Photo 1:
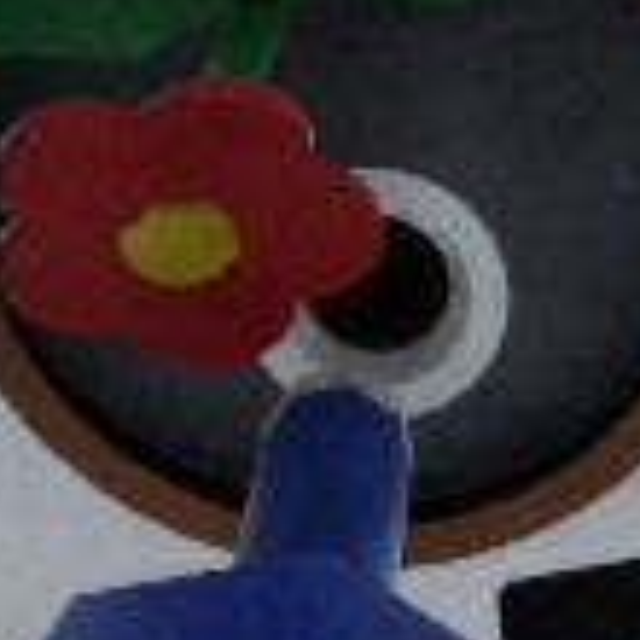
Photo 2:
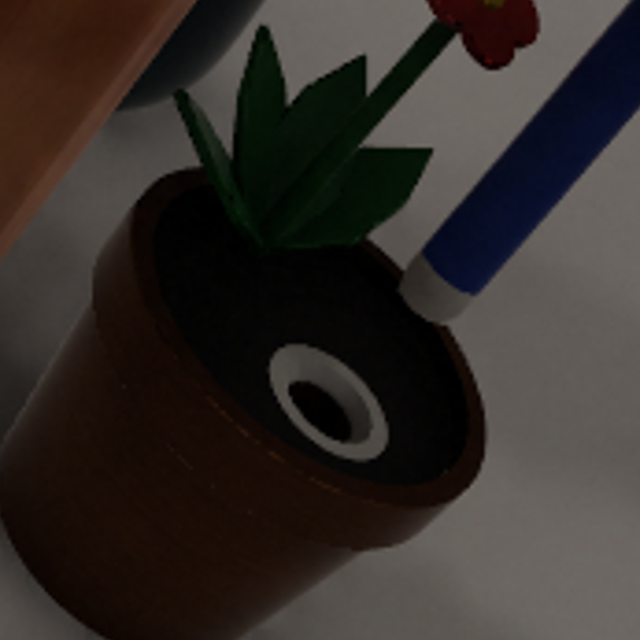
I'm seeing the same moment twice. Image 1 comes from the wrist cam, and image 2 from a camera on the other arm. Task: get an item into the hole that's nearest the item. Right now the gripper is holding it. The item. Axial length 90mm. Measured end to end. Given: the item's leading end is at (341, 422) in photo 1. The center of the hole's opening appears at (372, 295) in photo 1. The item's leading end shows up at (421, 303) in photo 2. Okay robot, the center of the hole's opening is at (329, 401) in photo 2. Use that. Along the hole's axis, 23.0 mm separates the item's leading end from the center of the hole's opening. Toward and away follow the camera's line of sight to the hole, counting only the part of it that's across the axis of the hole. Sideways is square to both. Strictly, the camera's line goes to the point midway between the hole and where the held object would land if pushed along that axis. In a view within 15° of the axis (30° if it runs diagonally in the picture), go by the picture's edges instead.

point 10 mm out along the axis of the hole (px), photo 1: (361, 347)
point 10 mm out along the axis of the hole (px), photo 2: (368, 360)
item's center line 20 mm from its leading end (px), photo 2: (507, 203)
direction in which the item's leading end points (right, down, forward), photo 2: [-0.57, 0.71, 0.41]
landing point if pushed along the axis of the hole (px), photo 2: (328, 400)
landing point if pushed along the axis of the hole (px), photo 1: (370, 294)

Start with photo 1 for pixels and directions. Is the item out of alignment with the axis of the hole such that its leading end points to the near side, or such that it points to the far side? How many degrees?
7 deg to the far side
